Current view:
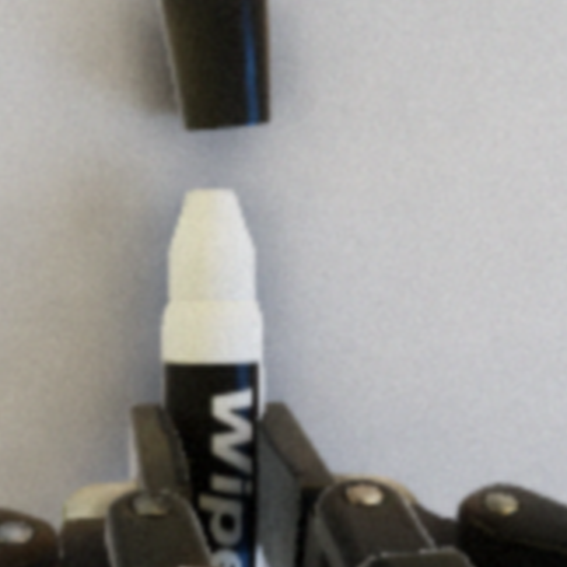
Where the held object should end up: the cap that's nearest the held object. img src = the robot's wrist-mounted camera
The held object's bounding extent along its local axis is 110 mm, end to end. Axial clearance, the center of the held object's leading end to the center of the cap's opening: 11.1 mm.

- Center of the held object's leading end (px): [210, 192]
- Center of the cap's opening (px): [227, 125]
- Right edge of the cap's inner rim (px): [269, 121]
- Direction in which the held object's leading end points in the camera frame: [-0.01, -1.00, 0.02]
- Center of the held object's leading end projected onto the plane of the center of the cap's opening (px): [204, 127]
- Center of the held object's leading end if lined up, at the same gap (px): [233, 189]
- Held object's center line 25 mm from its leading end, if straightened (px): [223, 334]

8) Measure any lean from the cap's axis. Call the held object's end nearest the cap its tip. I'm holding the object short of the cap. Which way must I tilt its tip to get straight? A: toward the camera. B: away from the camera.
A

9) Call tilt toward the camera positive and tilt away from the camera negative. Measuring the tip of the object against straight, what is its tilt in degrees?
-10°

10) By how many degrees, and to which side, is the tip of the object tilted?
4° to the right

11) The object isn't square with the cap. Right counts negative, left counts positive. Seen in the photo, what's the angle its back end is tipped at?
4°

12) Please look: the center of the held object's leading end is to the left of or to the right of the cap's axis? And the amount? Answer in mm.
4 mm left

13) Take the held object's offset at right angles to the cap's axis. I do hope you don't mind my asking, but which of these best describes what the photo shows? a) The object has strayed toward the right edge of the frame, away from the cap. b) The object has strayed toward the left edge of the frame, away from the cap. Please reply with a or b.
b
